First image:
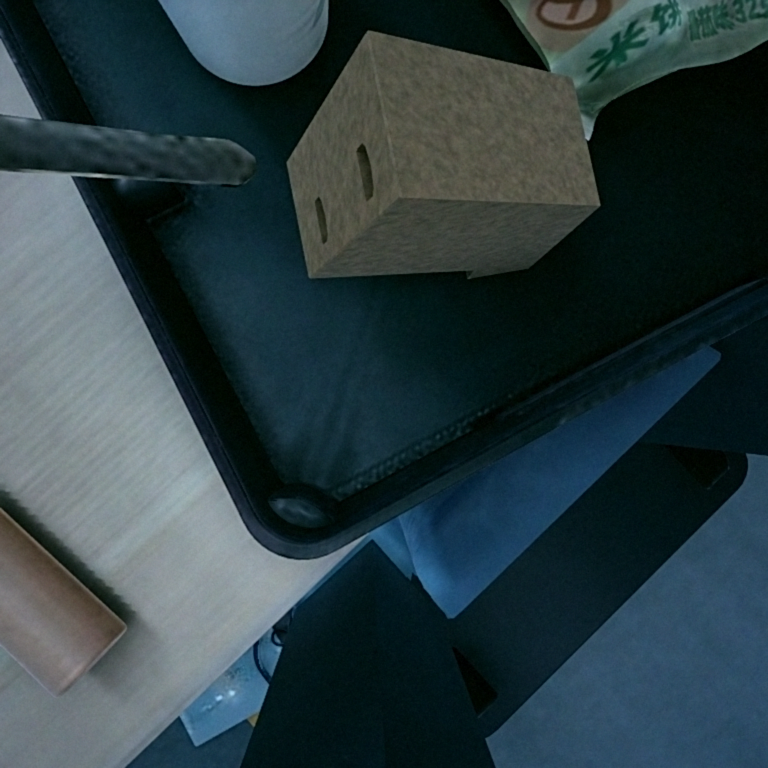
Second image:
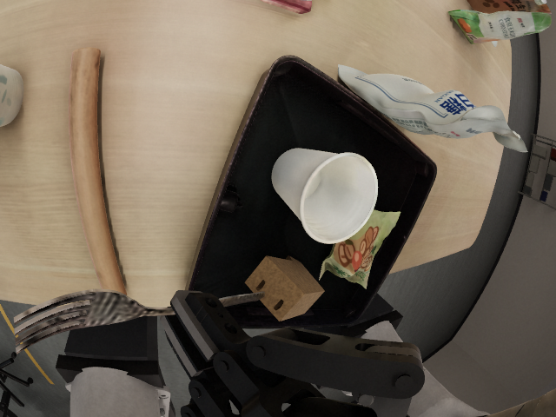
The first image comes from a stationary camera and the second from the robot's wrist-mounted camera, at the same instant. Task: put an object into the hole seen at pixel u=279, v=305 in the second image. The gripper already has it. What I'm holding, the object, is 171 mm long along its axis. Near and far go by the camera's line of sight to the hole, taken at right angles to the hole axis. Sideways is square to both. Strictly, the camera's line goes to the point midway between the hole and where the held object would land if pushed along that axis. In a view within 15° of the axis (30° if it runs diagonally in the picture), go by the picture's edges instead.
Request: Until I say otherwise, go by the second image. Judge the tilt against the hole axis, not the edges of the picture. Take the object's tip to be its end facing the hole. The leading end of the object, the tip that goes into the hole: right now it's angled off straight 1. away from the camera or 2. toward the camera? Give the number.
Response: 1

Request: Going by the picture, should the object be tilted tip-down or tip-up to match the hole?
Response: tip-down

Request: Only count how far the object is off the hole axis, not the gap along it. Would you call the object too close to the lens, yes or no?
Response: No

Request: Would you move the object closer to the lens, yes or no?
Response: Yes

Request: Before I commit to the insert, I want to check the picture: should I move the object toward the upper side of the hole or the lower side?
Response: Move it toward the lower side in the picture.

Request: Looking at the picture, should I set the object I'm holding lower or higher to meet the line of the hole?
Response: lower

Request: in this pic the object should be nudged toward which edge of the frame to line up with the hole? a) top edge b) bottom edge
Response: b
